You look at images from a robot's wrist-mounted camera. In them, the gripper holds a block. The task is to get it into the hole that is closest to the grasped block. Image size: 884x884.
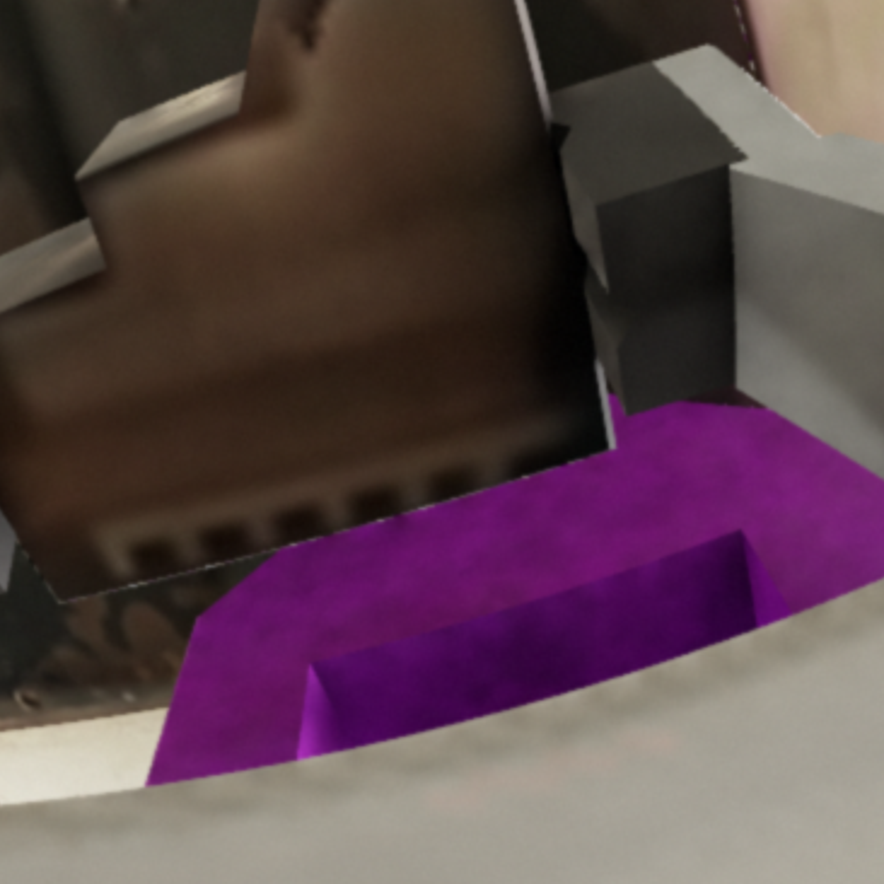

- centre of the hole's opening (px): (533, 652)
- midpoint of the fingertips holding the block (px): (241, 266)
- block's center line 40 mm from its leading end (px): (135, 36)
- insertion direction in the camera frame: [0.36, 0.89, 0.29]
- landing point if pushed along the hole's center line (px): (421, 702)
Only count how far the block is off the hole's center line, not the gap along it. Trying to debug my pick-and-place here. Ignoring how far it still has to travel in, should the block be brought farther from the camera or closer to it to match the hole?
Farther
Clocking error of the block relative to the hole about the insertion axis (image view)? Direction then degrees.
CCW 2 deg
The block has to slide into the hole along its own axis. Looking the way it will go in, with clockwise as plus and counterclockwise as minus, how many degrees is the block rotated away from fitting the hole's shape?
-2°
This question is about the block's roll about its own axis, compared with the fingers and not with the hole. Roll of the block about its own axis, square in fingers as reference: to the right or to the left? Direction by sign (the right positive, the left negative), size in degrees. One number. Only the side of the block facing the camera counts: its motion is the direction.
0
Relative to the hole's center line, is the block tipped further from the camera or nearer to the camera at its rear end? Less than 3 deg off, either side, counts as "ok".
nearer
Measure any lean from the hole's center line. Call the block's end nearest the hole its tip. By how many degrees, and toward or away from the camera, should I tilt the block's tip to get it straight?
9 degrees, toward the camera.
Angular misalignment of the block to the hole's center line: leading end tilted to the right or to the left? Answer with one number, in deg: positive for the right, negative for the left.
-1
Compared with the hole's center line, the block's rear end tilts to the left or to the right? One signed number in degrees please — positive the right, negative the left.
1
